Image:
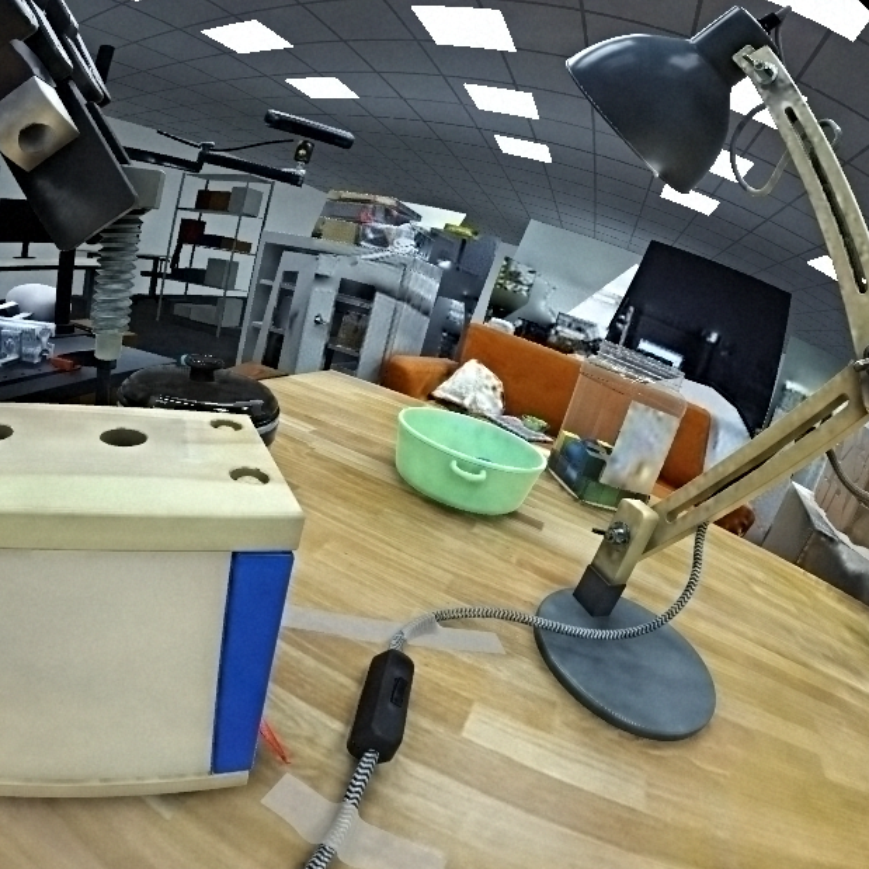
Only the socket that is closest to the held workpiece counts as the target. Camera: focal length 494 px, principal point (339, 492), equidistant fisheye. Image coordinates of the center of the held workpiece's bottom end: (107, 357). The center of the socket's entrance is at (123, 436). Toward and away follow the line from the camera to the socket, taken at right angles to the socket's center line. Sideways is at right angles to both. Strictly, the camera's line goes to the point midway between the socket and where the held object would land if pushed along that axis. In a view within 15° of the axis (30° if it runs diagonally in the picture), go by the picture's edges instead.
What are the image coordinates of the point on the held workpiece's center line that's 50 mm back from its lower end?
(130, 174)

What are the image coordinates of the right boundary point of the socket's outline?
(147, 437)

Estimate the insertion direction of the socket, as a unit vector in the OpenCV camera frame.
[-0.22, 0.88, 0.42]

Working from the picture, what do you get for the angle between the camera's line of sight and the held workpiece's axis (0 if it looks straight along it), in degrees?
74°

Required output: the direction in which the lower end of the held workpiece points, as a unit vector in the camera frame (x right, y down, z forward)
[-0.22, 0.85, 0.47]

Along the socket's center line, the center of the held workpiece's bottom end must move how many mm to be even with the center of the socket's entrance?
22.2 mm

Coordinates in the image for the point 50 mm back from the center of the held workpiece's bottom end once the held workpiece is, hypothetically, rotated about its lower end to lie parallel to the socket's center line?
(133, 175)

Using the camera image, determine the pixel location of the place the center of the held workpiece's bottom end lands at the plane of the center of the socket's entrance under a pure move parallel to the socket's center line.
(103, 431)

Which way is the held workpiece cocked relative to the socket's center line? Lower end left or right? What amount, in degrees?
right, 1°

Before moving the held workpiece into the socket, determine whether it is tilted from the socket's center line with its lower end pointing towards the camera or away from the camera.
away

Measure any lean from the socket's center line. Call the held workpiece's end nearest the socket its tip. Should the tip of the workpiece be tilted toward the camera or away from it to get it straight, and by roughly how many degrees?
Toward the camera, 3°

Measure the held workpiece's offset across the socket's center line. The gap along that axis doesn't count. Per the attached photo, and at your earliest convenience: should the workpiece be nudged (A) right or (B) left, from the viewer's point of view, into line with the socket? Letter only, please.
A

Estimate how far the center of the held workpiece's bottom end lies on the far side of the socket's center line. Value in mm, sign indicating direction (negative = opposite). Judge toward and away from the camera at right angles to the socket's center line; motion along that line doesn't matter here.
3.3

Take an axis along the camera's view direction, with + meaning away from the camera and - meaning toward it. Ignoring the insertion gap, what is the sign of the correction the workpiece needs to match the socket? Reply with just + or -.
-

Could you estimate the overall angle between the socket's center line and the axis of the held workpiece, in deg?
3°
